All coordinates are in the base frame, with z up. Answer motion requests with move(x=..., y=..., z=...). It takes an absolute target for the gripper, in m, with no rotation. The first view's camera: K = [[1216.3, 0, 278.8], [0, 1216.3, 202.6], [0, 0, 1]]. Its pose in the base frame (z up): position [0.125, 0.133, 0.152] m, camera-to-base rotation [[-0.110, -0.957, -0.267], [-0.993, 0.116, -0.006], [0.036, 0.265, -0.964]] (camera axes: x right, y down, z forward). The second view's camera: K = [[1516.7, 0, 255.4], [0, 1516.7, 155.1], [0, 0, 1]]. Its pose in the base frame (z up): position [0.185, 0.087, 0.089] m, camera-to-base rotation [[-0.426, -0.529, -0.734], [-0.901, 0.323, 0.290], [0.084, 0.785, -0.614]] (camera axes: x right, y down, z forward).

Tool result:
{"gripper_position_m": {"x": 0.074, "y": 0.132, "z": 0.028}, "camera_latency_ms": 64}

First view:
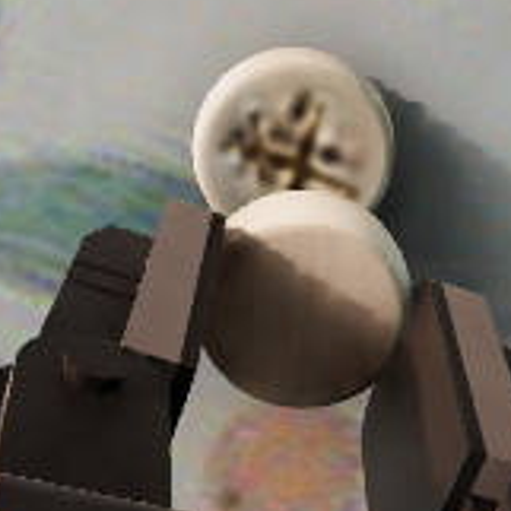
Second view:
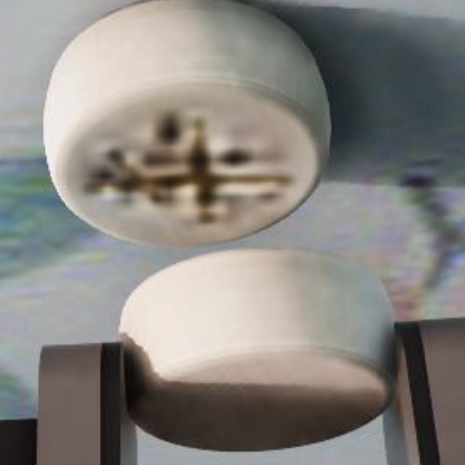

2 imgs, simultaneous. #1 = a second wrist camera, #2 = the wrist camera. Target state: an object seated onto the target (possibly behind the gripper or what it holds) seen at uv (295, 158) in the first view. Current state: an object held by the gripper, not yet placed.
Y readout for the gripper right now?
0.132 m
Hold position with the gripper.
move(x=0.074, y=0.132, z=0.028)
